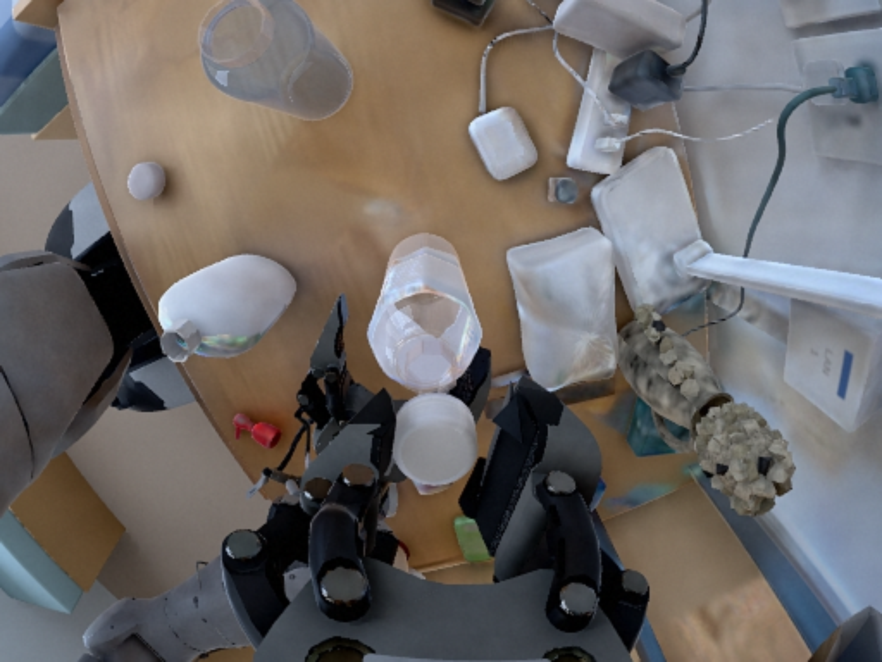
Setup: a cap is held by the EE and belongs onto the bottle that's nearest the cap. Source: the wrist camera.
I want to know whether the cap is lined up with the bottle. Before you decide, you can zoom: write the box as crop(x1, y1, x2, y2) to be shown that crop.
crop(350, 330, 530, 510)
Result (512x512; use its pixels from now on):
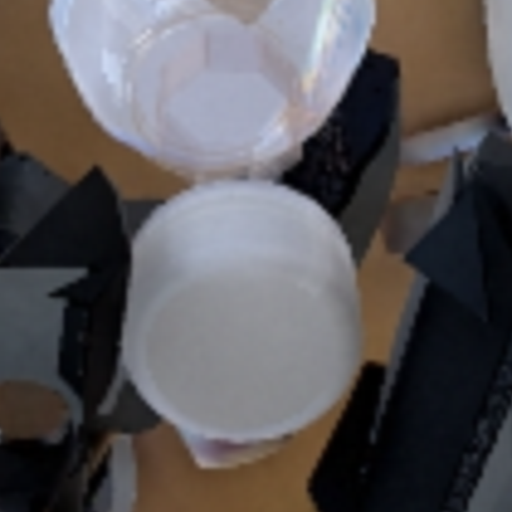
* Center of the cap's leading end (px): (239, 279)
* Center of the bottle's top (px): (230, 130)
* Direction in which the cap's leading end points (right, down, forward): [-0.03, -0.30, 0.95]
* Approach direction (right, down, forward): [-0.04, -0.38, 0.92]
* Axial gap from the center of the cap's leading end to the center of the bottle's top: 35.3 mm
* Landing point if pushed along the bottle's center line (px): (233, 147)
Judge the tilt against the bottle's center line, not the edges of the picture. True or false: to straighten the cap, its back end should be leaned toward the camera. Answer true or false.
false
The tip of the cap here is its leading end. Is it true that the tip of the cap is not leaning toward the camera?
Yes
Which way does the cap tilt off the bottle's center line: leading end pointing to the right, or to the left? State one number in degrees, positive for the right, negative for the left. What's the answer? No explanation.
1
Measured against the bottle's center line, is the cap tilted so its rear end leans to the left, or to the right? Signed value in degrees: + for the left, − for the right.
1
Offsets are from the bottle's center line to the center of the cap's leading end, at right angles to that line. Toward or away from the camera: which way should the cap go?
Toward the camera
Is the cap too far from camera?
Yes
